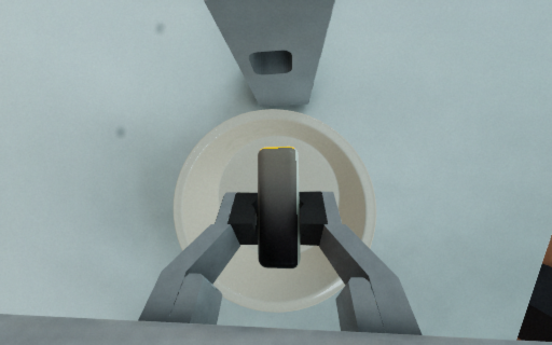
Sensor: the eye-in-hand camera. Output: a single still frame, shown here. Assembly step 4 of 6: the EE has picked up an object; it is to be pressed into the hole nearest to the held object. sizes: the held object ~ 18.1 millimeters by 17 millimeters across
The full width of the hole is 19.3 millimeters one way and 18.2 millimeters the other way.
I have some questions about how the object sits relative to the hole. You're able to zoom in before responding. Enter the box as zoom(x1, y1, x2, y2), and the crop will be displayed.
zoom(120, 15, 450, 345)
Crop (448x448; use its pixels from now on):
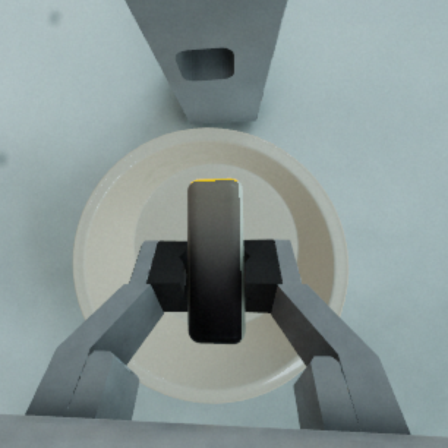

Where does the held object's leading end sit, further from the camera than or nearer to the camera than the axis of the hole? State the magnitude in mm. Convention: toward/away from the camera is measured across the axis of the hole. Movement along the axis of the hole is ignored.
1 mm nearer

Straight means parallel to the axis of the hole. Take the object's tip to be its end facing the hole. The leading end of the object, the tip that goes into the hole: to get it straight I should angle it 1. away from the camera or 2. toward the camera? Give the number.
2

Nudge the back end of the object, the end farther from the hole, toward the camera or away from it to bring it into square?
Away from it
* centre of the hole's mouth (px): [206, 66]
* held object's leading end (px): [215, 181]
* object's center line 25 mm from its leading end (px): [216, 254]
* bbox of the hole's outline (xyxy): [175, 47, 234, 81]
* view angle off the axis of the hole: 60 degrees
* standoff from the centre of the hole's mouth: 40 mm
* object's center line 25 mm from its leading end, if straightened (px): [216, 253]
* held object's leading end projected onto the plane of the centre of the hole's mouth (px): [213, 64]
